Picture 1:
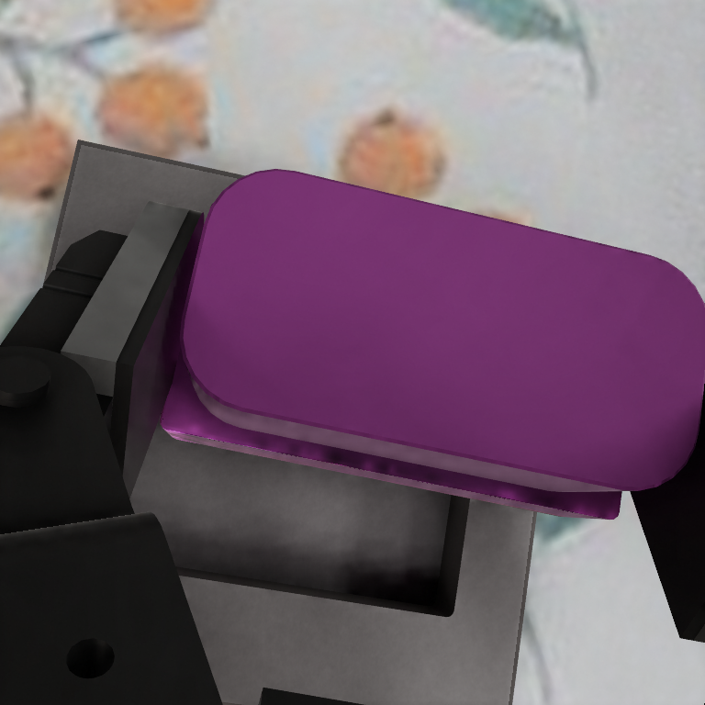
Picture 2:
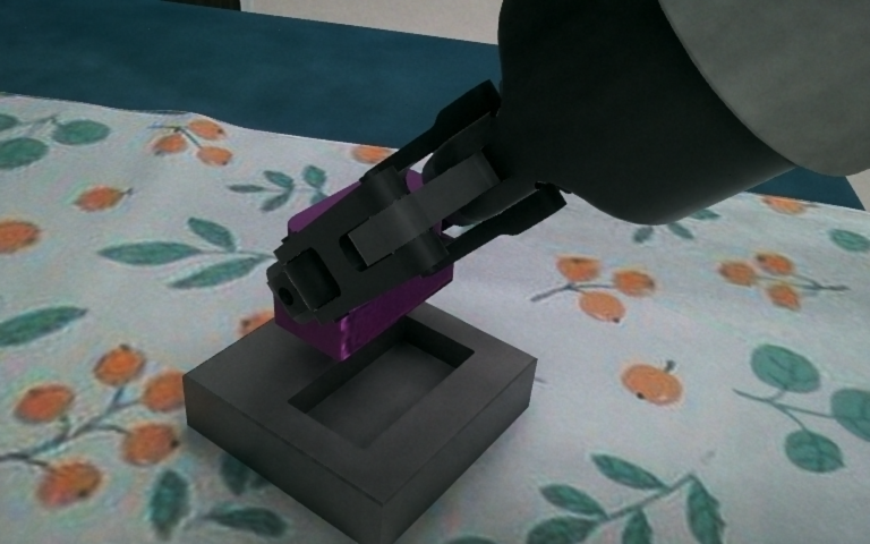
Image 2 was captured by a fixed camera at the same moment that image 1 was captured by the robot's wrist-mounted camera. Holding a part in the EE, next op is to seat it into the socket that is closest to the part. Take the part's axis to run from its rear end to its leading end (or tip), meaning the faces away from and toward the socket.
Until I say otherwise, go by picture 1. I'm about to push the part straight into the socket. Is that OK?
Not yet. Move the part 16 mm to the left and 17 mm toward the bottom of the picture. Then push it straight in.
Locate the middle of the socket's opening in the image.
[283, 487]
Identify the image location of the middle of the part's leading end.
[390, 378]
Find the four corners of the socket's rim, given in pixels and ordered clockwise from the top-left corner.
[112, 354], [480, 422], [453, 618], [67, 558]
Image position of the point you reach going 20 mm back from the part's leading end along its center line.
[417, 358]
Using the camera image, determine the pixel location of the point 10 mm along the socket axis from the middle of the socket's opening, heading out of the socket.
[288, 487]
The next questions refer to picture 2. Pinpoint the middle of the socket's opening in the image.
[385, 375]
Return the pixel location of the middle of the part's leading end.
[367, 300]
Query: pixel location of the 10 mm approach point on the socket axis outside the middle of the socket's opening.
[386, 354]
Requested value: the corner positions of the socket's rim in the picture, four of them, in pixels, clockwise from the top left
[285, 401], [404, 314], [476, 351], [362, 450]
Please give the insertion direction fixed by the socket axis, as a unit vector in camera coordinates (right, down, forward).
[-0.08, 0.82, 0.57]
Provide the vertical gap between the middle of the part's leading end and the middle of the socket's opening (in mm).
17
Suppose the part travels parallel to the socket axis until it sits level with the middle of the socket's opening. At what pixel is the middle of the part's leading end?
[365, 336]
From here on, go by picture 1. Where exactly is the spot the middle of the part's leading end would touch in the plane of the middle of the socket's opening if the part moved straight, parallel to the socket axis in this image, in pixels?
[372, 389]
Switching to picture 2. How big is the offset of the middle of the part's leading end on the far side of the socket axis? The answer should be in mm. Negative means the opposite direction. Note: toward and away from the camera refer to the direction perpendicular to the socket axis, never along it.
+22
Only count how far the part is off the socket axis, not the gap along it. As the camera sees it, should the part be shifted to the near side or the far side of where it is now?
the near side
